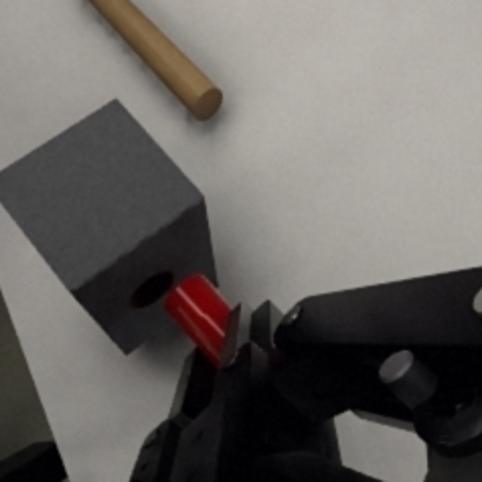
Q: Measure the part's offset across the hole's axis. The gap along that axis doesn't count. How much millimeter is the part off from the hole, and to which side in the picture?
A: 7.4 mm to the right
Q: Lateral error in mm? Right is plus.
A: 7.4 mm
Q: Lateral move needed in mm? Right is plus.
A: -7.4 mm
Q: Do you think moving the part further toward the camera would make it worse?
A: Yes
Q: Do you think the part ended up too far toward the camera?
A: Yes
